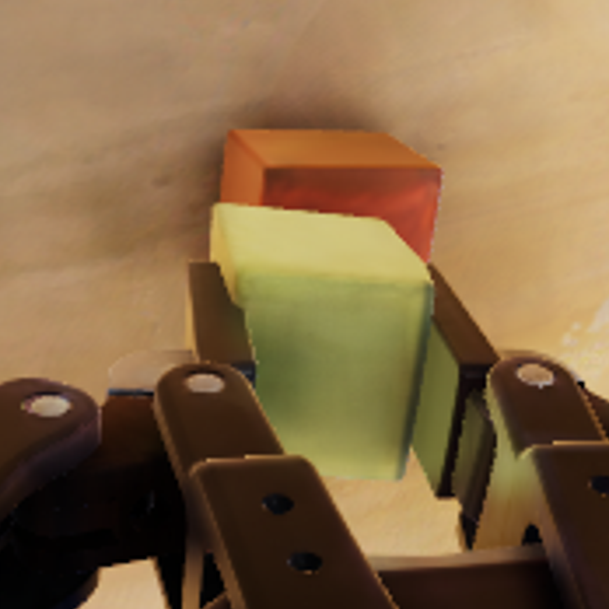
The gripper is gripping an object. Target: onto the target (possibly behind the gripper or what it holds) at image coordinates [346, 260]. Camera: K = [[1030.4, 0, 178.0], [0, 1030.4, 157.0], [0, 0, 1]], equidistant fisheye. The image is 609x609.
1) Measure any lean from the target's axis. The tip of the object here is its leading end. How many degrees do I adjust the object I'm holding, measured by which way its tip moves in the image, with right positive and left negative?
-15.3°

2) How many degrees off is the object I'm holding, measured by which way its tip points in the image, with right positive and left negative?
15.3°

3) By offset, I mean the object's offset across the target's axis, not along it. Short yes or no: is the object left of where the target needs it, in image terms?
Yes
